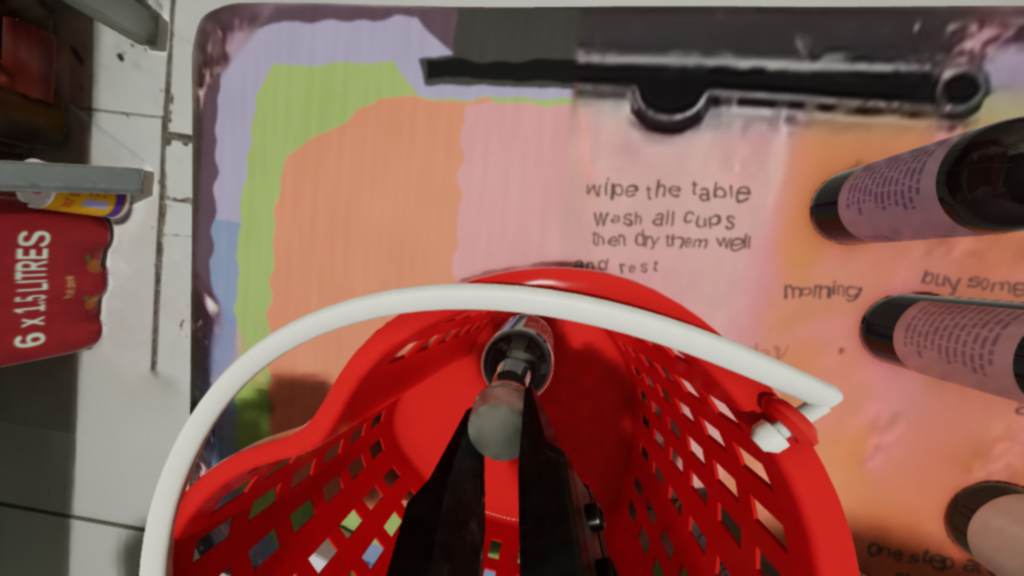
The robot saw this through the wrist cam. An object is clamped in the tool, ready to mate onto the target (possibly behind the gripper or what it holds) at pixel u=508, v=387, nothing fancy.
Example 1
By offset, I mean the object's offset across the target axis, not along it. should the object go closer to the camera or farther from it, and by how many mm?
closer to the camera, 2.2 mm
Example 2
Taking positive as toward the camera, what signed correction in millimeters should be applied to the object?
+2.2 mm
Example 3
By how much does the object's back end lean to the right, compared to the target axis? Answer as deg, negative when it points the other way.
-1
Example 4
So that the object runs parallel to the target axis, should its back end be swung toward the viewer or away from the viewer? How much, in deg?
Toward, 6 deg
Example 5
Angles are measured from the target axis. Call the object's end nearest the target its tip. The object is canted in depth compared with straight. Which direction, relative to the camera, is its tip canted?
Toward the camera
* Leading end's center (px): (507,406)
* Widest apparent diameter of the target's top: 37 px
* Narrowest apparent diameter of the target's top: 34 px
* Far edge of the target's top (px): (503,404)
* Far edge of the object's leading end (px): (499,431)
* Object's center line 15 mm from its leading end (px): (498,432)
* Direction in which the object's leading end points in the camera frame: [0.17, -0.17, 0.97]
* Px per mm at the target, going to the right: 2.5
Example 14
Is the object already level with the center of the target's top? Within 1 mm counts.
No
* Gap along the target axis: 10.9 mm
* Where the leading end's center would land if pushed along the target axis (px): (511,394)
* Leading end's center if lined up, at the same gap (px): (504,399)
